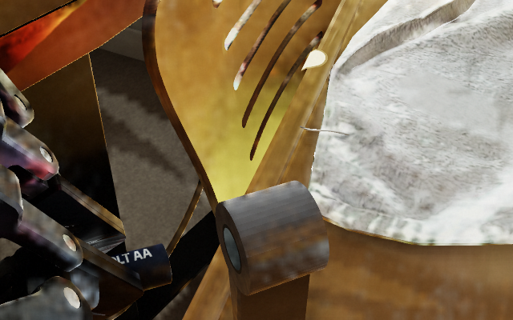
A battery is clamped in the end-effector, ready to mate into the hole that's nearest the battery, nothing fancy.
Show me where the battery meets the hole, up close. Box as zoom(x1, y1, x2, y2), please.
zoom(130, 170, 280, 320)
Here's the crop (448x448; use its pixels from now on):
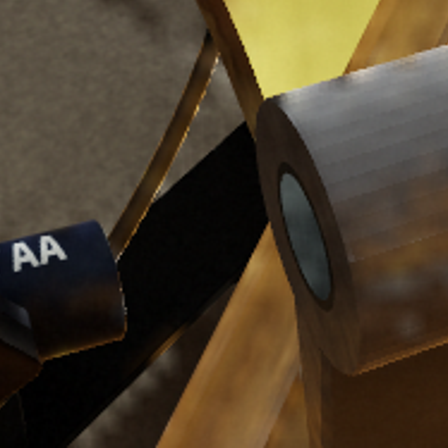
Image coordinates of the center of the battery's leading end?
(111, 277)
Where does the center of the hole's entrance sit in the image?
(304, 236)
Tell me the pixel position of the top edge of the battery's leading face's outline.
(97, 218)
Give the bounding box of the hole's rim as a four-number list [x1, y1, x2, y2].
[281, 173, 329, 300]
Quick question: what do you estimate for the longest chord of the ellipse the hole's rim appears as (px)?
132 px
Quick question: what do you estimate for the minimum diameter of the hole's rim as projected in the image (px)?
30 px
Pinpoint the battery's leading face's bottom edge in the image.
(126, 337)
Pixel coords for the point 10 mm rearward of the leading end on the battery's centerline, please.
(25, 300)
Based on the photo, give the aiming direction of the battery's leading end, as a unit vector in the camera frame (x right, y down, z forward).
[0.92, -0.20, 0.34]
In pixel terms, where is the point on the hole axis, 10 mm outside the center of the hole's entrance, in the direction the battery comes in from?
(223, 262)
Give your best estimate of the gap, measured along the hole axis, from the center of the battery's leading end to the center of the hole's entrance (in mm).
22.0 mm
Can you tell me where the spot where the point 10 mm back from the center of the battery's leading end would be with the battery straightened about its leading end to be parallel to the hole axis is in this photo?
(26, 304)
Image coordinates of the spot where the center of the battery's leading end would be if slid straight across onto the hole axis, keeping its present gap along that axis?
(122, 295)
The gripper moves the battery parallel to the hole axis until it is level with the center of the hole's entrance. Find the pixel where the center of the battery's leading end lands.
(290, 220)
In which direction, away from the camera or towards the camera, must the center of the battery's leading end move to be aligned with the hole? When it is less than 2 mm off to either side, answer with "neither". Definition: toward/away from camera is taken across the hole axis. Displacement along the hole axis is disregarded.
Towards
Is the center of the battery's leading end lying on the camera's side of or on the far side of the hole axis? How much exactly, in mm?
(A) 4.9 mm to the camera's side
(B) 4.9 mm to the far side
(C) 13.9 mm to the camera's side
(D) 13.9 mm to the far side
B
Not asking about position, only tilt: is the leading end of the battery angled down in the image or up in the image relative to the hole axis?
Down
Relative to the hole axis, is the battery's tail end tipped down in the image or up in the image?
Up
